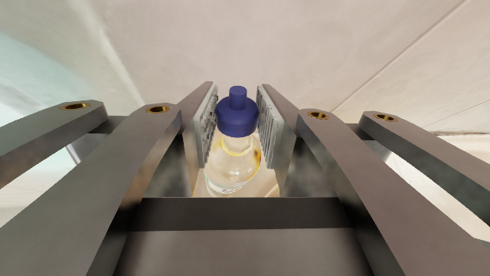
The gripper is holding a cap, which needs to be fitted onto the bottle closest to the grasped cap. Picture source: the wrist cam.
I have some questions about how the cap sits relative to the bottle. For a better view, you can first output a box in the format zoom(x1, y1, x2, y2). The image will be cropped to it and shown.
zoom(180, 70, 280, 170)
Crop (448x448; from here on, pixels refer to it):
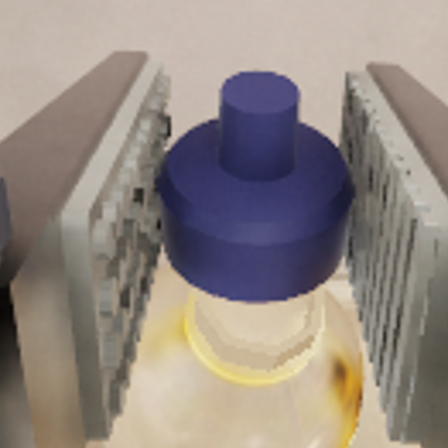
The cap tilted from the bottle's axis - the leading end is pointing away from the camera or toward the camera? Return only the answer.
toward
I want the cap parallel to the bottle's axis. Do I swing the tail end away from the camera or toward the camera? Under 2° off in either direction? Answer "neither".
toward
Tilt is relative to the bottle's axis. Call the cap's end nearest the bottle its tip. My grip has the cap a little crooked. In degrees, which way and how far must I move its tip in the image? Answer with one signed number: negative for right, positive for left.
10°
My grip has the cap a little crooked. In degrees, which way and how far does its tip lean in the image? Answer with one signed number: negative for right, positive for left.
-10°
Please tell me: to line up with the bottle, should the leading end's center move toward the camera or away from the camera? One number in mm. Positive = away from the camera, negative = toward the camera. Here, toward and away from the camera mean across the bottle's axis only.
-2.3
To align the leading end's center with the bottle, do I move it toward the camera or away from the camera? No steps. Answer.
toward
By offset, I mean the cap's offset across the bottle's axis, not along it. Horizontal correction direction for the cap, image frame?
right
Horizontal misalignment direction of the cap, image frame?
left
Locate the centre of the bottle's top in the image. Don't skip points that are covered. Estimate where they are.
(263, 294)
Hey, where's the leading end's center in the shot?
(254, 235)
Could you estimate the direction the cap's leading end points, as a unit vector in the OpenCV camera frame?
[-0.06, 0.67, 0.74]
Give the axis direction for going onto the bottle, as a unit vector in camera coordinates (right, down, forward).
[-0.18, 0.42, 0.89]
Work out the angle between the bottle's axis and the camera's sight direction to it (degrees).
27
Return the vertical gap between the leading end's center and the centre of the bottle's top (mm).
11.5
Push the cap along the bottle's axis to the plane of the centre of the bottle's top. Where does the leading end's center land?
(244, 274)
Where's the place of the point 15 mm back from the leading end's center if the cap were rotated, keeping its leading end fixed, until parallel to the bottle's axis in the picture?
(272, 170)
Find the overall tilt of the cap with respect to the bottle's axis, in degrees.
18
